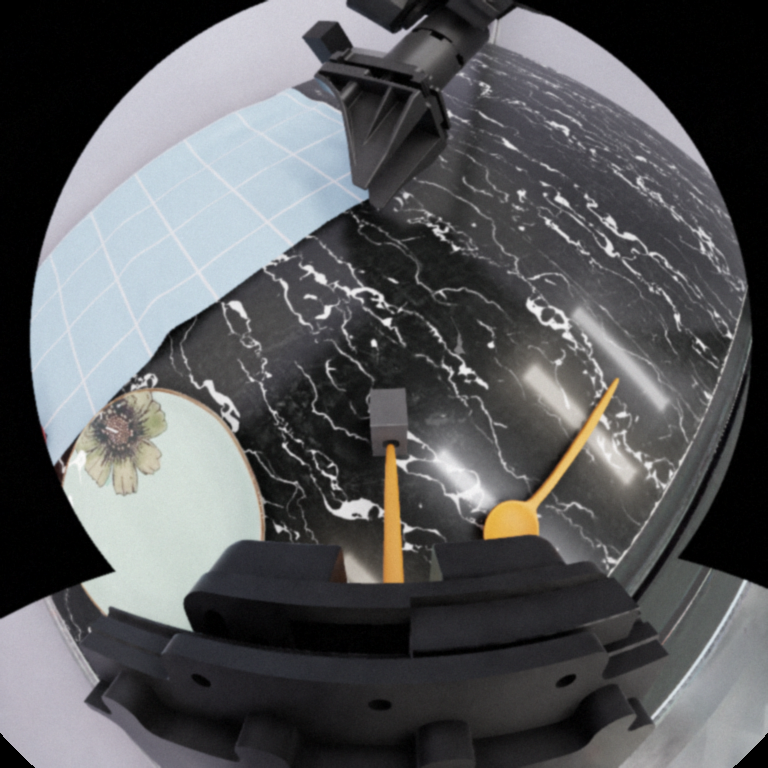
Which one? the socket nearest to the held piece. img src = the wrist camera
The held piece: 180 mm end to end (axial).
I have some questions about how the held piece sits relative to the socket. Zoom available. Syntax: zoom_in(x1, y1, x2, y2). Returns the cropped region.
zoom_in(350, 430, 450, 530)
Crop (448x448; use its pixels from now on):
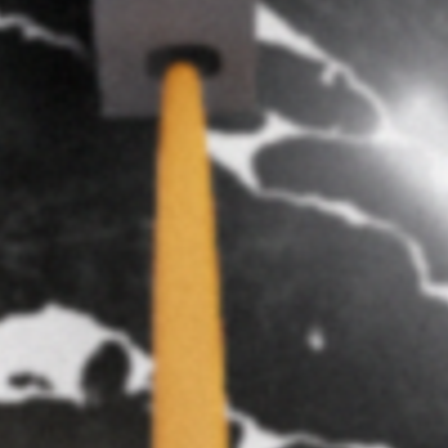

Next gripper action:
Swing the held piece's back end 3 deg toward the camera, pivoting on its leading end. Move the held piece 1.5 mm away from the camera. Then slide it straight in.
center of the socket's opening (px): [183, 63]
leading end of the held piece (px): [181, 64]
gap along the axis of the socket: 0.9 mm
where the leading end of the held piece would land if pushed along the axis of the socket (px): [180, 57]
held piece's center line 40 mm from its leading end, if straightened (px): [191, 365]
